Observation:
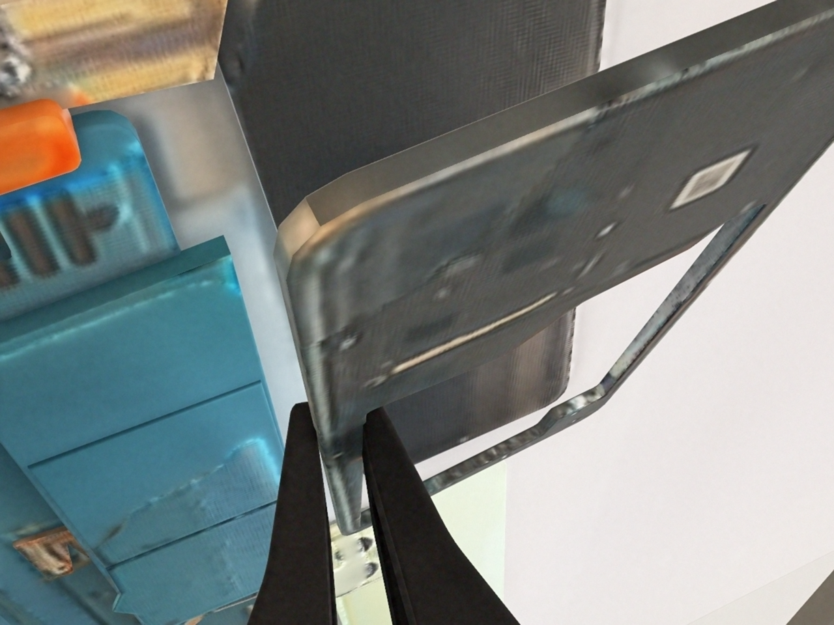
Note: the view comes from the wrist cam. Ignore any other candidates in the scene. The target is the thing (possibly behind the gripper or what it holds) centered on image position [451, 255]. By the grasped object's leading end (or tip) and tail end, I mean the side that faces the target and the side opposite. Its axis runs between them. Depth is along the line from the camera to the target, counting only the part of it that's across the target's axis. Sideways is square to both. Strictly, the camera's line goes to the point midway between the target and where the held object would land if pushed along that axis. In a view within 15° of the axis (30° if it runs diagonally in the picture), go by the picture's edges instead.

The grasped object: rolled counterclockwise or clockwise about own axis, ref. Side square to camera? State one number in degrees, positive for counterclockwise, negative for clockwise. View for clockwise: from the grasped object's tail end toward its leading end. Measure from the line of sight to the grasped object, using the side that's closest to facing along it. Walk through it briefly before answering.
Across its leading end, its midline runs from [319, 451] to [697, 272]
Square to the camera, that would run from [334, 464] to [715, 243]
So it's rolled about 20° clockwise
Answer: -20
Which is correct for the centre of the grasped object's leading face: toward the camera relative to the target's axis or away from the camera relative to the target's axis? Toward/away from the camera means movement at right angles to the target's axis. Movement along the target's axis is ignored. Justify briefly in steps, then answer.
Leading end at [520, 356], target at [451, 255]
Gap along the axis ≈ 33.5 mm
Pushed straight on, it lands at [447, 247]
Its miss has a component of 8.6 px toward the camera
Scale that way ≈ 2.98 px/mm
Offset = 8.6 / 2.98 = 2.9 mm
Answer: toward
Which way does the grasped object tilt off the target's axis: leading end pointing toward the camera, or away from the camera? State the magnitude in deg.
toward, 18°
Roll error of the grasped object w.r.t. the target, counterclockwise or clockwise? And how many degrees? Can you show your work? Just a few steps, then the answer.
Across its leading end, its midline runs from [319, 451] to [697, 272]
Matched to the target, that would run from [319, 452] to [698, 271]
So it's rolled about 1° clockwise
Answer: clockwise, 1°
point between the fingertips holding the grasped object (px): [335, 412]
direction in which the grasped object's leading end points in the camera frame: [-0.45, -0.82, 0.35]
